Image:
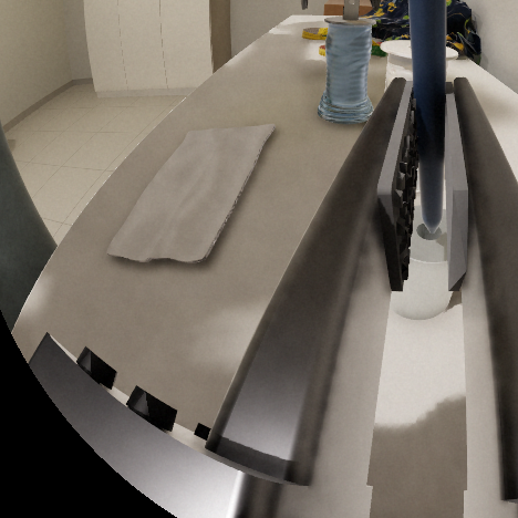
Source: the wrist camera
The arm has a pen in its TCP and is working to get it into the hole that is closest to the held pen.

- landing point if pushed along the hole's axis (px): (429, 244)
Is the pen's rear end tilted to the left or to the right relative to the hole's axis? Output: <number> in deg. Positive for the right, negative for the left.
-6
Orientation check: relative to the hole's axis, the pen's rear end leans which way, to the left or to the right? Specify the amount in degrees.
left, 6°
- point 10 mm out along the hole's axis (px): (432, 214)
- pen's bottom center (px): (432, 233)
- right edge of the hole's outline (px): (441, 233)
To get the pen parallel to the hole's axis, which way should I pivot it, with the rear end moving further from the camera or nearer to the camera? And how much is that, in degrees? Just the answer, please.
further, 16°
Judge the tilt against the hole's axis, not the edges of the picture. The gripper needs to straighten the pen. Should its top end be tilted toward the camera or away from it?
away
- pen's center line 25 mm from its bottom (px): (431, 196)
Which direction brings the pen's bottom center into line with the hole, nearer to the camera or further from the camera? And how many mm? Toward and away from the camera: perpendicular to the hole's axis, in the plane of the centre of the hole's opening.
further, 8 mm
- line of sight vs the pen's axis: 30°
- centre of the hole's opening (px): (429, 231)
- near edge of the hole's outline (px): (427, 239)
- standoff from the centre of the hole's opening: 7 mm
